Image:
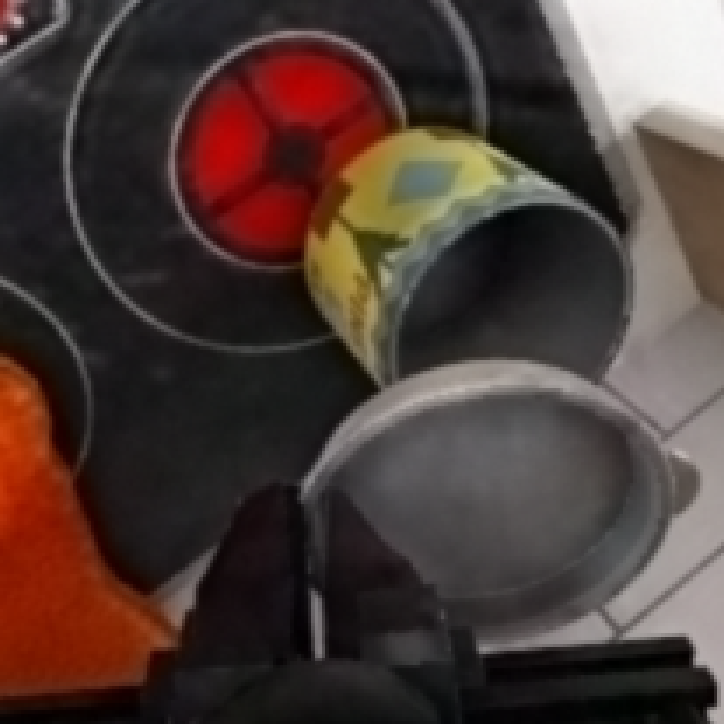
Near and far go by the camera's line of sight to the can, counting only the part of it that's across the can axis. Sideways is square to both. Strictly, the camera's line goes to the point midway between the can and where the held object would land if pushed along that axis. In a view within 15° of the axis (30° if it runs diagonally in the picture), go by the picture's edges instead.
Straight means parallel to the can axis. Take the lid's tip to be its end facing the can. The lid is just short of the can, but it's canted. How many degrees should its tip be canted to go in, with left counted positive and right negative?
+20°

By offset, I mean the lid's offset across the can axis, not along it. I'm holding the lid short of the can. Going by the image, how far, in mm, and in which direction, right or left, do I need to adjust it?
27.4 mm, right

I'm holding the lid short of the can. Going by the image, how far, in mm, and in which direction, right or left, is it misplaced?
27.4 mm, left

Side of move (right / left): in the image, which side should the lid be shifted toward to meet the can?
Right
